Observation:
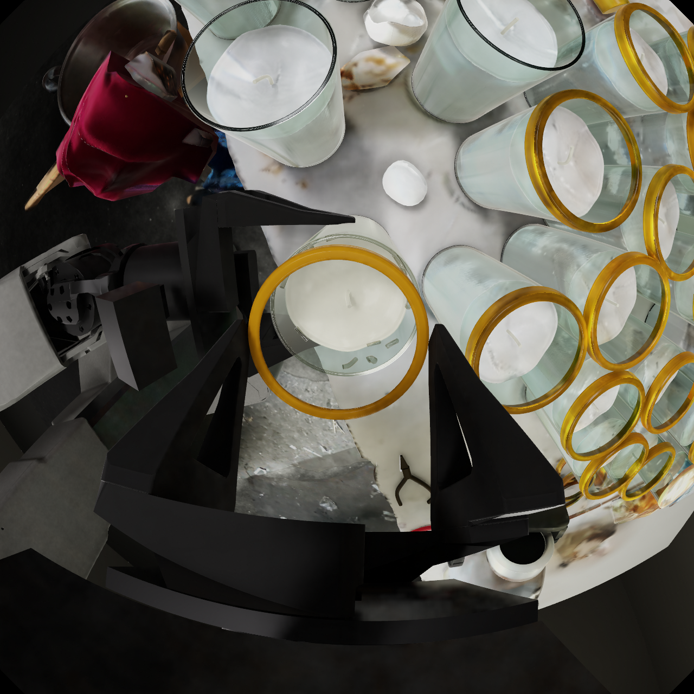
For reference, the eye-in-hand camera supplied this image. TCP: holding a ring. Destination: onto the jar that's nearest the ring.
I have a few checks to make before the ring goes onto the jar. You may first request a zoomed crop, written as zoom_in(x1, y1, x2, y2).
zoom_in(240, 190, 560, 510)
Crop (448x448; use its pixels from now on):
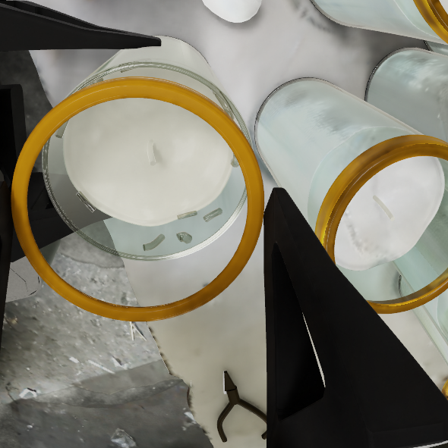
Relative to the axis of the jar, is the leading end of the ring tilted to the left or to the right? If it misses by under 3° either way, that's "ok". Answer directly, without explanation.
ok
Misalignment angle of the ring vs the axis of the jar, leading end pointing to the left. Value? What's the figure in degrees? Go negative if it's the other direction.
0.2
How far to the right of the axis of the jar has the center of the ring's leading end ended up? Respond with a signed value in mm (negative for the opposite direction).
-1
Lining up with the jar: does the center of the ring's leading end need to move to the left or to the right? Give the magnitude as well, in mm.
1 mm right
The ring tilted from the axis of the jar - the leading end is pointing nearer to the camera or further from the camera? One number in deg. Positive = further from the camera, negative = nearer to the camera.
7.2
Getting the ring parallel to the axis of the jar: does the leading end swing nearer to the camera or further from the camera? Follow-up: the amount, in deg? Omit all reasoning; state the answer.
7.2° nearer
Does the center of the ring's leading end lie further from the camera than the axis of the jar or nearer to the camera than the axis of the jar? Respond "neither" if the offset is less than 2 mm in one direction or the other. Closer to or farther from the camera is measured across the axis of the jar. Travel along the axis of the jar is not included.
Further
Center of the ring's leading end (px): (137, 202)
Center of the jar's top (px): (146, 169)
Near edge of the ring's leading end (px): (157, 77)
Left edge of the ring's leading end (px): (16, 183)
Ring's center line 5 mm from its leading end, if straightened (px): (136, 209)
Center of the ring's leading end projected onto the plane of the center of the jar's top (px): (139, 187)
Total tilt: 7.2°
